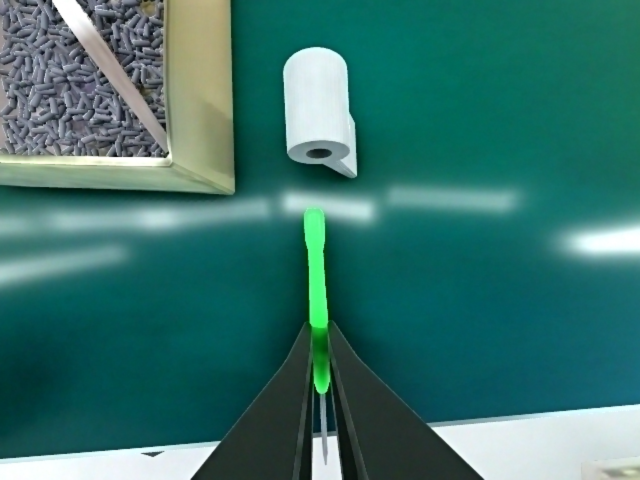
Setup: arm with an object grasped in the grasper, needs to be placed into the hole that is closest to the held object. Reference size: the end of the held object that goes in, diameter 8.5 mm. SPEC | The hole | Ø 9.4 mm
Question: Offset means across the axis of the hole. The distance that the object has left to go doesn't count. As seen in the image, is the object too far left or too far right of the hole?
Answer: Too far left
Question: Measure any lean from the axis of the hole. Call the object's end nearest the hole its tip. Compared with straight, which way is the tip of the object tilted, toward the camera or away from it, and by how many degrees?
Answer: Toward the camera, 7.9°
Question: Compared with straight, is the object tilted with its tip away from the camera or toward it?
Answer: It's tilted with its tip toward the camera.
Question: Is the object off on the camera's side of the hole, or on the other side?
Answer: the other side
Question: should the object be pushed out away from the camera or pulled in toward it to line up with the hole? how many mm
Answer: pulled in toward the camera, 13.9 mm
